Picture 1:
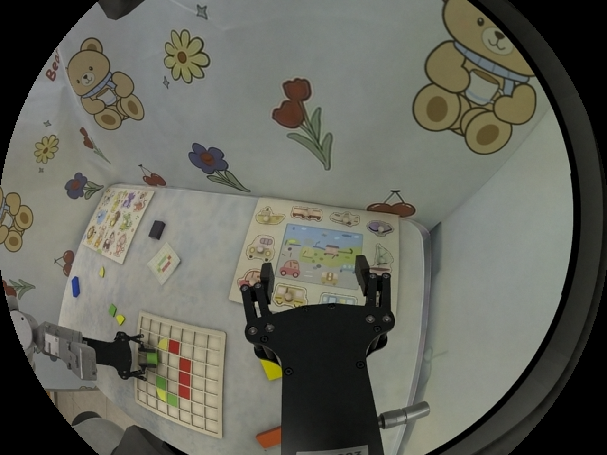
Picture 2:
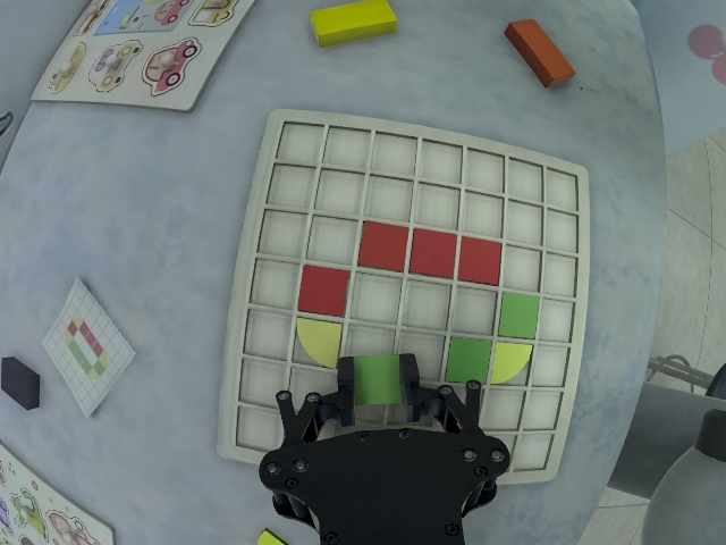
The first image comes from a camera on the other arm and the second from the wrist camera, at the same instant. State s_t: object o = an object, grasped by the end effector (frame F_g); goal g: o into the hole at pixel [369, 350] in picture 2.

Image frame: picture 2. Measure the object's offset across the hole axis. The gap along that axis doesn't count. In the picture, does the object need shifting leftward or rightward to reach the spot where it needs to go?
It needs shifting leftward.
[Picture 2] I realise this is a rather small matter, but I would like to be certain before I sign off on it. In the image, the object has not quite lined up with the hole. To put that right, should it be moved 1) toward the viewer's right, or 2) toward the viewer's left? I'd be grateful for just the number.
2
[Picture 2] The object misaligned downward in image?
Yes
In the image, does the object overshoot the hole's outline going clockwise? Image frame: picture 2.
No.
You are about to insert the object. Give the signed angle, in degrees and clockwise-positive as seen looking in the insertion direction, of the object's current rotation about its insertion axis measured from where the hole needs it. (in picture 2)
-11°
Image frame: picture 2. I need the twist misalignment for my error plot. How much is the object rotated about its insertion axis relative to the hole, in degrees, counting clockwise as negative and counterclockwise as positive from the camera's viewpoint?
11°
